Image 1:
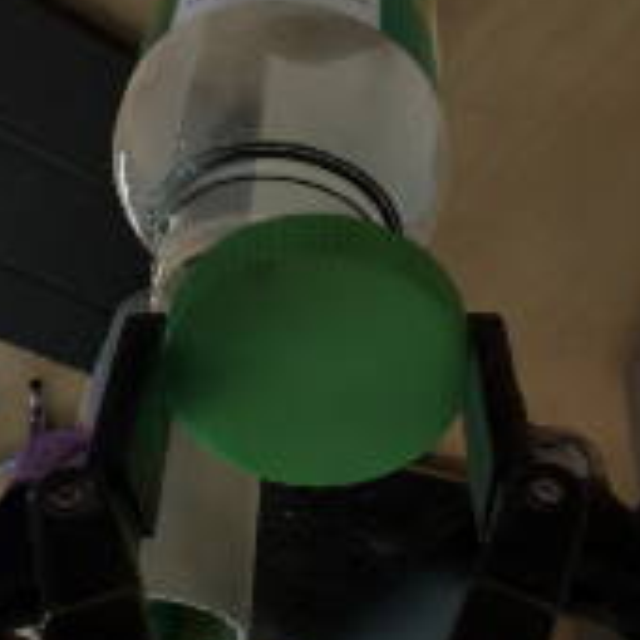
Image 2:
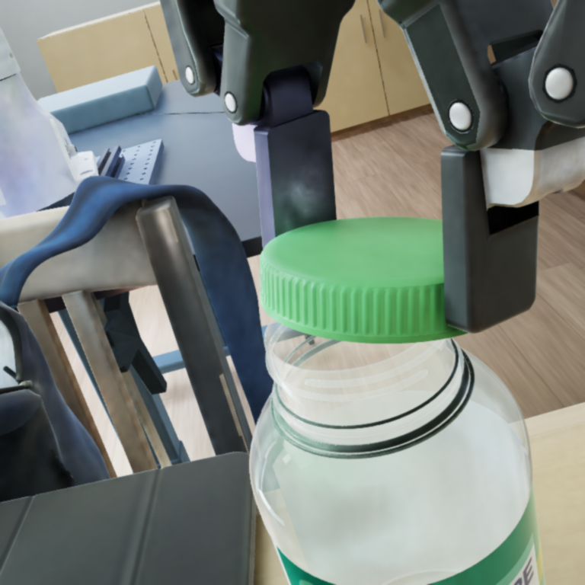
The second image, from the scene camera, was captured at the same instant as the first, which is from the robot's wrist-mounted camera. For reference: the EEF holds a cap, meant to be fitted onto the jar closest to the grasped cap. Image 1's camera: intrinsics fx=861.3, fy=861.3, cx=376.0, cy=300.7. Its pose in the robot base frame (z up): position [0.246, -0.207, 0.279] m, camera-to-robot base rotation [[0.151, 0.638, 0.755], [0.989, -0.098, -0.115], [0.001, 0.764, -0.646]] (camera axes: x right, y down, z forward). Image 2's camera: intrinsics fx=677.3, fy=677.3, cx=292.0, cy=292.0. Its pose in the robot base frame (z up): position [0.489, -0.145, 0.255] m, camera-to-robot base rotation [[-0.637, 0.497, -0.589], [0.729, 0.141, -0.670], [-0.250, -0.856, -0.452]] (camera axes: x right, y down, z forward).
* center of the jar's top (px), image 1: (268, 317)
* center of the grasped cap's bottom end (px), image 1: (318, 343)
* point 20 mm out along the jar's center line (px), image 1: (260, 398)
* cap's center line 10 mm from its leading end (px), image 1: (317, 376)
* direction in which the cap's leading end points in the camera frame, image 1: [-0.03, -0.58, 0.81]
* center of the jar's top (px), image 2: (351, 317)
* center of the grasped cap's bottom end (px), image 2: (382, 292)
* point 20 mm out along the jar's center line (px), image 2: (334, 248)
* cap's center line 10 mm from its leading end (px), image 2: (382, 253)
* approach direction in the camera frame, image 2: [0.25, 0.86, 0.45]
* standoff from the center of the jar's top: 8.7 mm
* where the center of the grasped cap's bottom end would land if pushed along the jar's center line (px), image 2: (389, 322)
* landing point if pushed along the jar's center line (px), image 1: (320, 309)

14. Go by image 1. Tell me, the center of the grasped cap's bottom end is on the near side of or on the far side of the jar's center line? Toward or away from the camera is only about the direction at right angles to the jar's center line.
near side

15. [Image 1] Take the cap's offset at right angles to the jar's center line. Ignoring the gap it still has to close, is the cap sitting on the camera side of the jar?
Yes

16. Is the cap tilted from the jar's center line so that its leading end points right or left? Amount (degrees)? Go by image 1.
0.0°

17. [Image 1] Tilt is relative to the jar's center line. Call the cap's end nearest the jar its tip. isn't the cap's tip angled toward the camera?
no

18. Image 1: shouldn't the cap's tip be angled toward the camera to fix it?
yes

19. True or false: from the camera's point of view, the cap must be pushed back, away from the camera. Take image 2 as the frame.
True

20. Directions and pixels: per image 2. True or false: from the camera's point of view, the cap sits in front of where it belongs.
True

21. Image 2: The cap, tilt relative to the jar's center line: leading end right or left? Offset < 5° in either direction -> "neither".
left

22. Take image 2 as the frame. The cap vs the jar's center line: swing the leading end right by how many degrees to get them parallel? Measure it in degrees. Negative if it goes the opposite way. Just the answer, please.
12.0
